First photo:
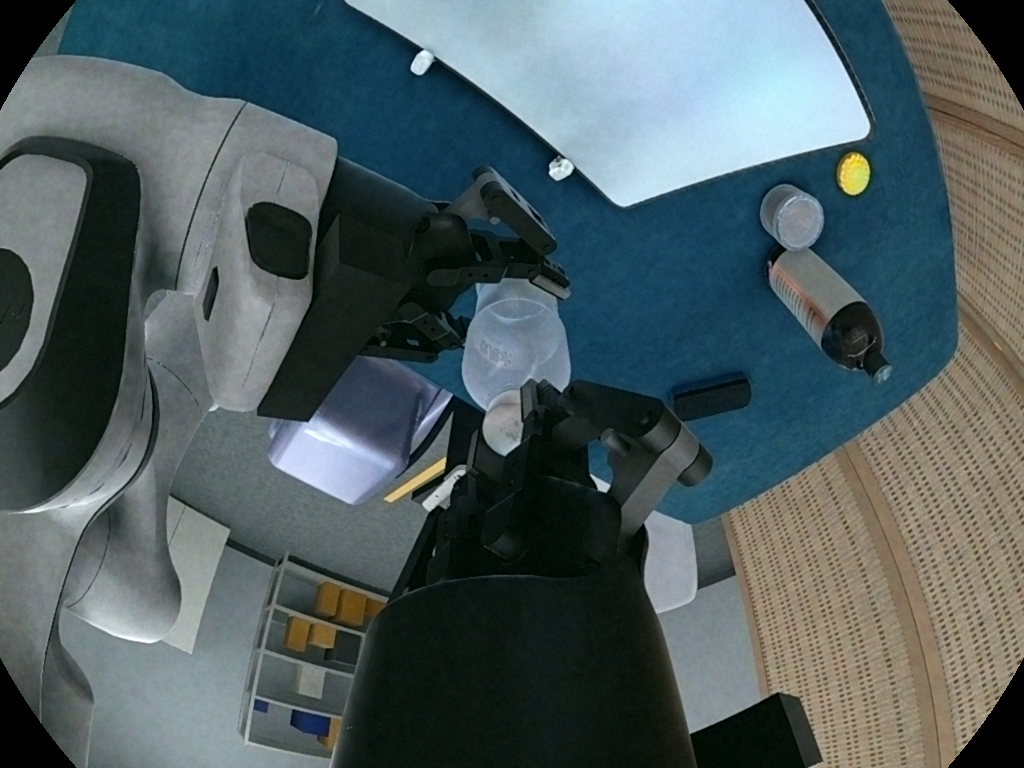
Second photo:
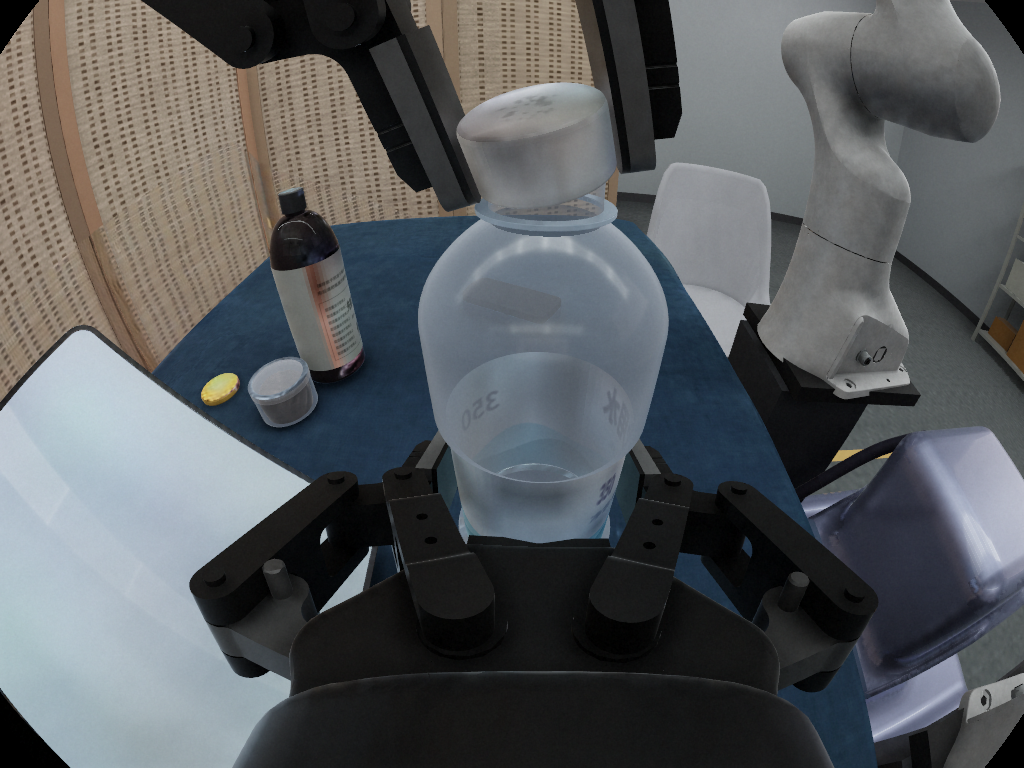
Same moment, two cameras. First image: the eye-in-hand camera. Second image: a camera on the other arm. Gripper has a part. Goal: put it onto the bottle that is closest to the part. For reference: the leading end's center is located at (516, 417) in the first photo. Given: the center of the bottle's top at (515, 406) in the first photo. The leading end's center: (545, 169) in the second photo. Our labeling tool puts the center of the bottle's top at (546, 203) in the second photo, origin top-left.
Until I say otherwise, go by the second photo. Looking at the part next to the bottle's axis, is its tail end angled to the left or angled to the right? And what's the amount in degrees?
Left, 13.0°

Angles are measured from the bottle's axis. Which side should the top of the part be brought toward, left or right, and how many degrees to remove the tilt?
Right, 13.0°

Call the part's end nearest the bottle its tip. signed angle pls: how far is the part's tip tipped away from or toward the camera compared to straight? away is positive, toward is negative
+18.5°

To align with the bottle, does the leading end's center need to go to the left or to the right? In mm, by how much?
0 mm
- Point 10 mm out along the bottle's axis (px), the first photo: (515, 420)
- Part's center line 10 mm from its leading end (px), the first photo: (514, 426)
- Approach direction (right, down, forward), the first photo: [0.02, -0.69, 0.73]
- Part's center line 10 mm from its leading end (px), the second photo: (534, 128)
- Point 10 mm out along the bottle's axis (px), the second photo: (546, 159)
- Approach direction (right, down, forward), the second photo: [0.01, 0.77, 0.64]
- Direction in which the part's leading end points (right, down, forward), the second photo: [0.26, 0.52, 0.81]
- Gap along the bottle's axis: 8 mm
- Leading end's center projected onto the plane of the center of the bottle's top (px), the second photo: (545, 203)
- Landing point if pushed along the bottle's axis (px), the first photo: (516, 406)
